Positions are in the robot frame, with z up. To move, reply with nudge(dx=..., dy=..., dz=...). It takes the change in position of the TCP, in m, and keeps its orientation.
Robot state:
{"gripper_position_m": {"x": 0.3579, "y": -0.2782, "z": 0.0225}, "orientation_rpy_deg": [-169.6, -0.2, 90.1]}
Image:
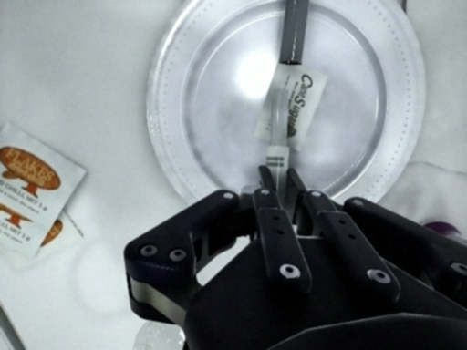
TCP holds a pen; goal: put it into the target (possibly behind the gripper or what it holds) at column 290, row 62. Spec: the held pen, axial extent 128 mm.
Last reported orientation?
[-169.6, -0.2, 90.1]
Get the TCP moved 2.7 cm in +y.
nudge(dx=0.0000, dy=0.0270, dz=0.0000)
